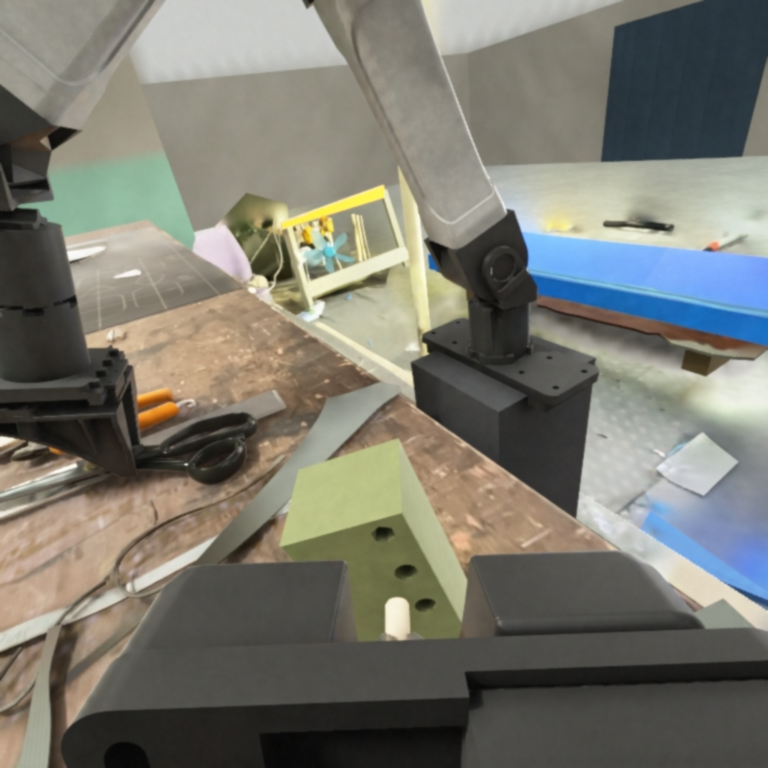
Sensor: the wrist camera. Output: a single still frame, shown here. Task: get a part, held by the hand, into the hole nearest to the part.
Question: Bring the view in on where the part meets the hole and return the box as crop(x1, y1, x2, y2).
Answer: crop(310, 500, 480, 670)
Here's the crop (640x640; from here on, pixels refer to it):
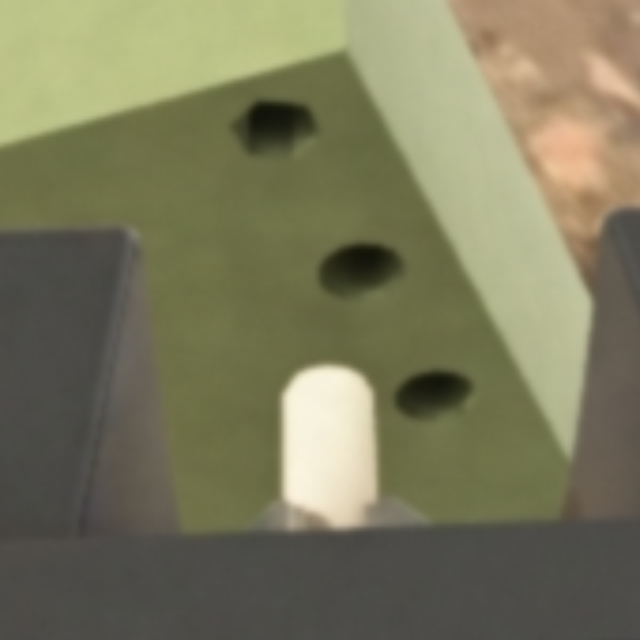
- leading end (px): (328, 377)
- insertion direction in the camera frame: [0.00, -0.51, 0.86]
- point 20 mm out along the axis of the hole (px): (370, 464)
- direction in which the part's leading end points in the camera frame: [0.00, -0.69, 0.73]

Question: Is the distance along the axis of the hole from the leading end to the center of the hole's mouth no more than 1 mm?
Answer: no
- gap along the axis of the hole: 0.0151 m
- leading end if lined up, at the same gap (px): (368, 412)
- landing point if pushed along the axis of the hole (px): (324, 237)

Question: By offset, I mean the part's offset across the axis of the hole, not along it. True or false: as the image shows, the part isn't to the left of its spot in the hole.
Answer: False

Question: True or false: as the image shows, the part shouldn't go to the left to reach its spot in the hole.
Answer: True

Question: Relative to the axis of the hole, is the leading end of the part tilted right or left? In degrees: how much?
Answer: right, 1 degree

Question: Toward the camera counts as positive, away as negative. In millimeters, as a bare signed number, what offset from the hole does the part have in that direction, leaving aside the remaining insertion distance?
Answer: 5.9

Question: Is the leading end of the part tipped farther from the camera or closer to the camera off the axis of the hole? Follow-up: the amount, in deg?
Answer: closer, 13 degrees
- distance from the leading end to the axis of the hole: 0.0069 m
